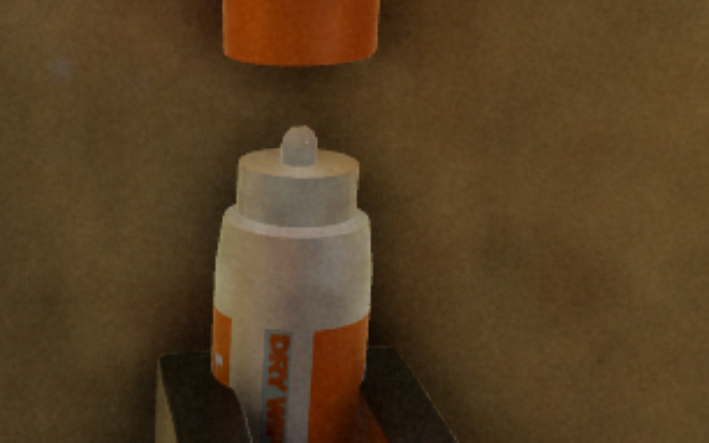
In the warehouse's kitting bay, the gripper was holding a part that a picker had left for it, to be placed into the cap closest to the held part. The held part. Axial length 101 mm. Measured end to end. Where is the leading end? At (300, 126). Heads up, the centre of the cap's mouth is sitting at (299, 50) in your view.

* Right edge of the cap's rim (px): (369, 49)
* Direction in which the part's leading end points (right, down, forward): [-0.01, -0.92, -0.40]
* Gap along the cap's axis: 8.3 mm
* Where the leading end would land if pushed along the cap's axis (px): (302, 47)
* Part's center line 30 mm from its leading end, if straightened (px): (294, 384)

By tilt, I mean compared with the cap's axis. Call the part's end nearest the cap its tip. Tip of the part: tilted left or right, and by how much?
Right by 2°
